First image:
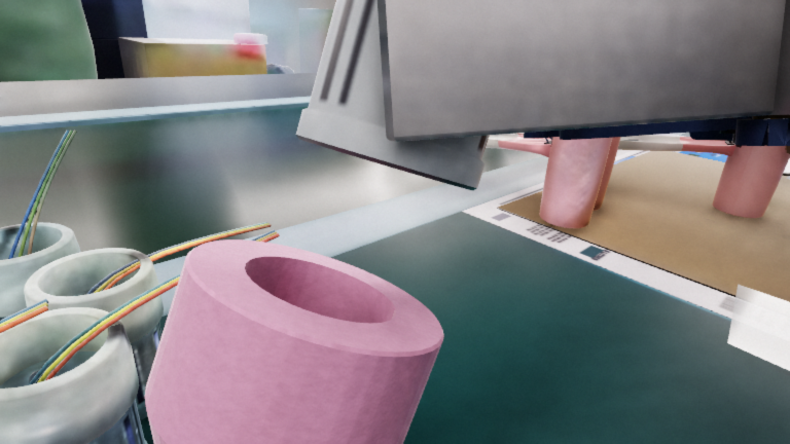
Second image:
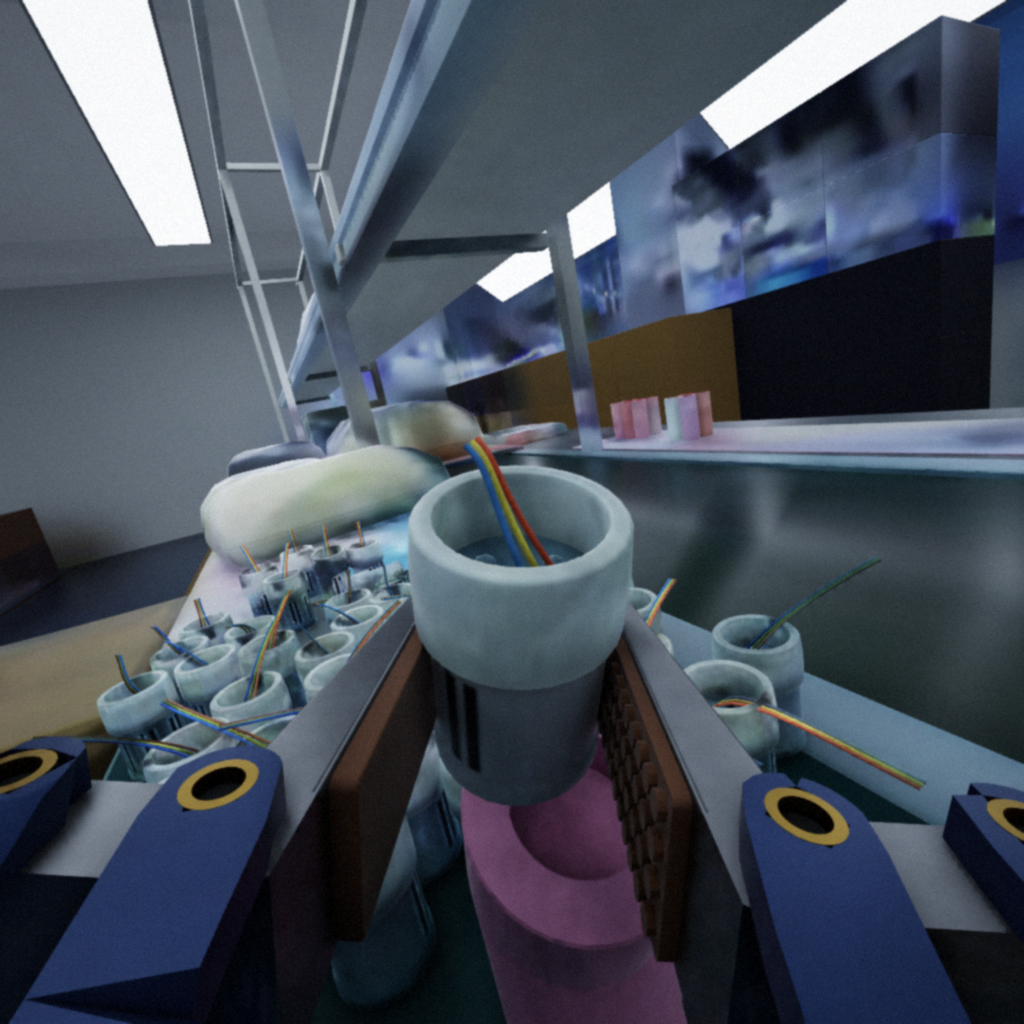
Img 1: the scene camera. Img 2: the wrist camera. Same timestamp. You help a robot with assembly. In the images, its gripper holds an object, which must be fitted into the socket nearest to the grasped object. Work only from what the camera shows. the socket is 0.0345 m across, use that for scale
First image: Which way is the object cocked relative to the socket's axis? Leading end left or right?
Right
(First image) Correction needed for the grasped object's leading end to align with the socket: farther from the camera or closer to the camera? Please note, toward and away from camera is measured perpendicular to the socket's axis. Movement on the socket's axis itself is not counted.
Farther
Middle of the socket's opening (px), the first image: (323, 286)
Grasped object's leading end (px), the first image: (386, 164)
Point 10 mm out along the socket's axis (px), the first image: (337, 244)
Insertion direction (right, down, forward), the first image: [-0.34, 0.93, 0.11]
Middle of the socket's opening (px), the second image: (578, 797)
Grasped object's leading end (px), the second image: (516, 725)
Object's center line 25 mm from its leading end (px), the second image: (518, 638)
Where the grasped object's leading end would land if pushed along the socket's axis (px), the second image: (515, 796)
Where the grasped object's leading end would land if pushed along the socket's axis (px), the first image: (333, 314)
